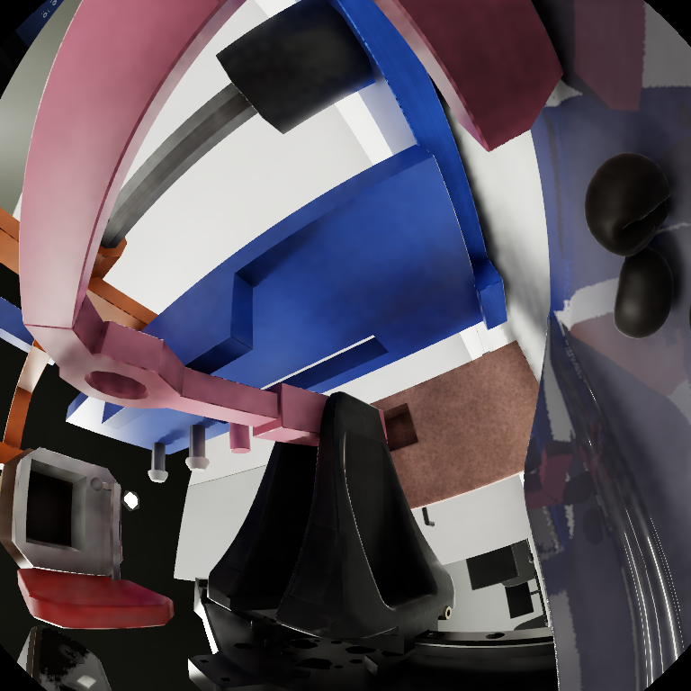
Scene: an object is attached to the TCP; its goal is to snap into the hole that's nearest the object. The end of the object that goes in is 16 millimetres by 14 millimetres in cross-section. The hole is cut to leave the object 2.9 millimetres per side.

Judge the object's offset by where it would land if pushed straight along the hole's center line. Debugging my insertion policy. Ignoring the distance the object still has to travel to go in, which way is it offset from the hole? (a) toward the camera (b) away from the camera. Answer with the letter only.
b

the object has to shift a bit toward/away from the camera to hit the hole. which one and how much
toward, 2 mm

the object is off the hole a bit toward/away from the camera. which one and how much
away, 2 mm

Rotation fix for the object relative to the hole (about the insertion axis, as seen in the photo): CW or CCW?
CCW

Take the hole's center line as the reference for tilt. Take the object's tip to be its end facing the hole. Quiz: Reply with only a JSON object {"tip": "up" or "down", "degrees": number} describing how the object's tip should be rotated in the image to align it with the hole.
{"tip": "down", "degrees": 10}

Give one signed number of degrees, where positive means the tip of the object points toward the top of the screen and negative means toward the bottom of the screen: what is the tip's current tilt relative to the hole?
10

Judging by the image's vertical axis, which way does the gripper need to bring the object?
Up

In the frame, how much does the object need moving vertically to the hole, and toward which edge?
4 mm, toward the top edge

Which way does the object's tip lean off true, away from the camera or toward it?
Toward
